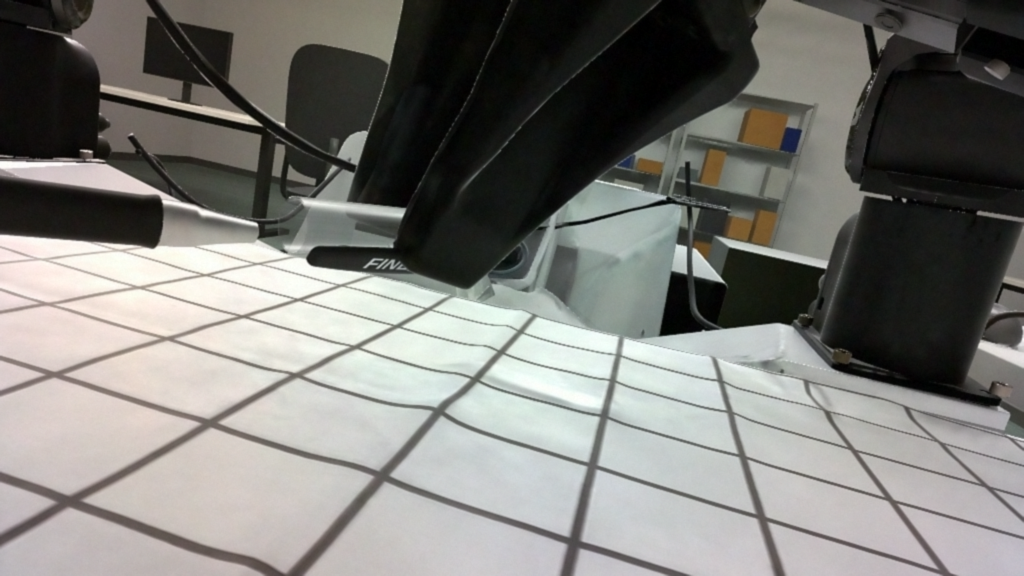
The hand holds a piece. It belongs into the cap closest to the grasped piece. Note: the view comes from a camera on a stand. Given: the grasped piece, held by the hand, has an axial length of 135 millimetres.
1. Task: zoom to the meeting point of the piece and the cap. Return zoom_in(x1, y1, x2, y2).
zoom_in(60, 80, 420, 440)
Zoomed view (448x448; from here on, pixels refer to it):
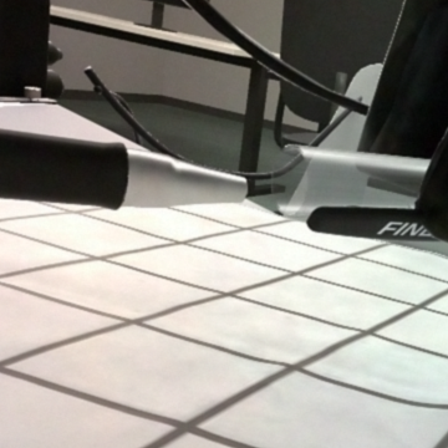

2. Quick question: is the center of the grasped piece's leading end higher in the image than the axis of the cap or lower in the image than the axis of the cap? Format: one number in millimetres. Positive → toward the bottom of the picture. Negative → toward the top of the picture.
+1.6

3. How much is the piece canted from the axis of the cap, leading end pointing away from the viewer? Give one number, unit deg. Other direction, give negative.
-9.9

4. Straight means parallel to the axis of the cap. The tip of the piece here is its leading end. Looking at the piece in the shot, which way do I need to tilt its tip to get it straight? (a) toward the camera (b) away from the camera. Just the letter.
b

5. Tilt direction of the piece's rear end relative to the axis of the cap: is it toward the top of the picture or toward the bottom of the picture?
up

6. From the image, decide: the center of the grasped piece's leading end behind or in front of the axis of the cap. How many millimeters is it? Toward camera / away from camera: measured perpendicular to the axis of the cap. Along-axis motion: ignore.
7.9 mm behind

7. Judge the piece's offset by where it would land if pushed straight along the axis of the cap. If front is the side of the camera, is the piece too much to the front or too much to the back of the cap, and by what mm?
Too much to the back, 7.9 mm.
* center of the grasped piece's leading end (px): (244, 190)
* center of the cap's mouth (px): (289, 180)
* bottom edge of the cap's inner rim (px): (288, 214)
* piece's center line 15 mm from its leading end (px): (123, 177)
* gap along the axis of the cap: 2.2 mm
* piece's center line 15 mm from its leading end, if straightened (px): (129, 183)
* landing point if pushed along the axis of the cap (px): (259, 190)
